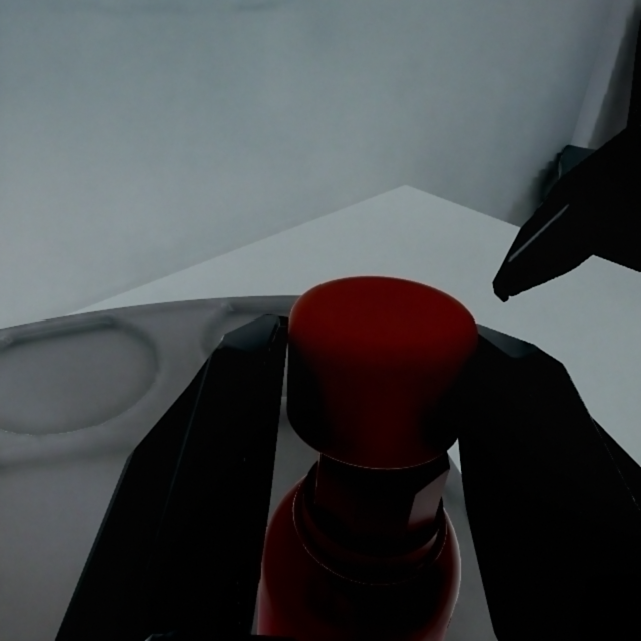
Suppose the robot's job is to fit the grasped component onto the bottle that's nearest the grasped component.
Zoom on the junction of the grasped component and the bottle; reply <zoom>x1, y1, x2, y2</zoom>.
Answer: <zoom>130, 230, 500, 600</zoom>
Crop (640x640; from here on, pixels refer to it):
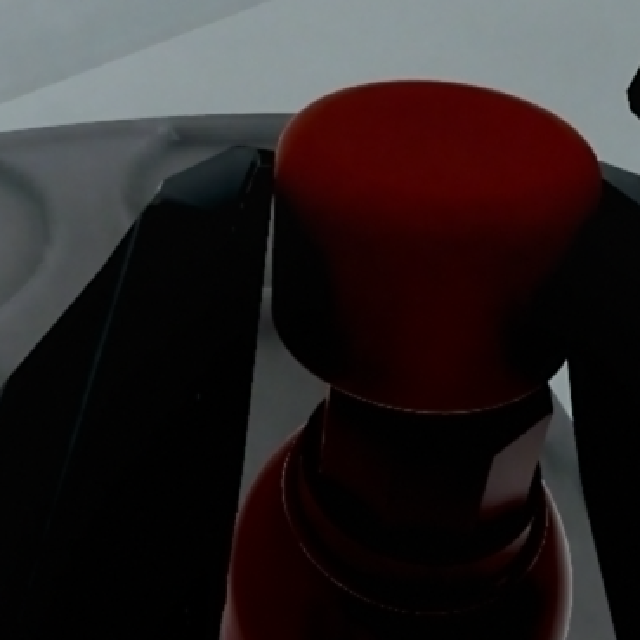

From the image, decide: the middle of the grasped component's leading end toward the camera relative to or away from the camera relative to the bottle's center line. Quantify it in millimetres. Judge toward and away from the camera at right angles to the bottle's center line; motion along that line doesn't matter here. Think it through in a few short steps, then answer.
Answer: Leading end at (420, 313), bottle at (440, 364)
Gap along the axis ≈ 8.5 mm
Pushed straight on, it lands at (409, 371)
Its miss has a component of 14.3 px toward the camera
Scale that way ≈ 6.7 px/mm
Offset = 14.3 / 6.7 = 2.1 mm
Answer: toward, 2.1 mm

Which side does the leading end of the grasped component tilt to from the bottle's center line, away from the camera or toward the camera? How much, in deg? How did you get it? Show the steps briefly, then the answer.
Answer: If it were straight, the grasped component would be seen about 48° from end-on
It's seen about 54° from end-on
Its rear end leans 54 - 48 = 6° away from the camera, so its leading end points toward the camera
Answer: toward, 6 degrees

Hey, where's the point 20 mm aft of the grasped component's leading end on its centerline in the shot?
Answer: (440, 137)

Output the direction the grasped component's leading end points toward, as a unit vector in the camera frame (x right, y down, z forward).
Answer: [-0.05, 0.89, 0.46]

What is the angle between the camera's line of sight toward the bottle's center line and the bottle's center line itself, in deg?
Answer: 45 degrees

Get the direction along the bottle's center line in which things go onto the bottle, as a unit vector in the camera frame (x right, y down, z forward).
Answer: [-0.08, 0.82, 0.56]
